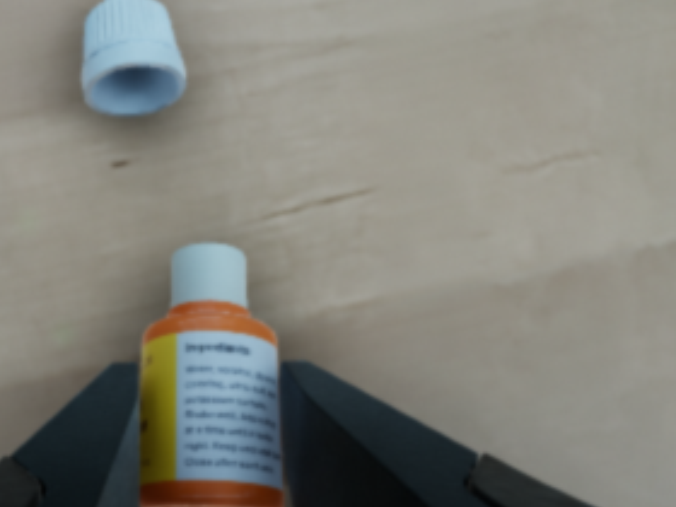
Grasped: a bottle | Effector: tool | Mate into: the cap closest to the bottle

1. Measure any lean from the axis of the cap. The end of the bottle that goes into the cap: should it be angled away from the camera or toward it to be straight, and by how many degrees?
Toward the camera, 6°
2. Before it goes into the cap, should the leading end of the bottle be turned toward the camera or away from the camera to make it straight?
toward
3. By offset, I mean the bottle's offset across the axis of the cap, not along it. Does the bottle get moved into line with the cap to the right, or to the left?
left
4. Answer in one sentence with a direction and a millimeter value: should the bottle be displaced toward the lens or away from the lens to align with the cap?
It should be displaced 1.9 mm away from the lens.
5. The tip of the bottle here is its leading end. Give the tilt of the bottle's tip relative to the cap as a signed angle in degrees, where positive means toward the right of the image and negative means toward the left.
+7°
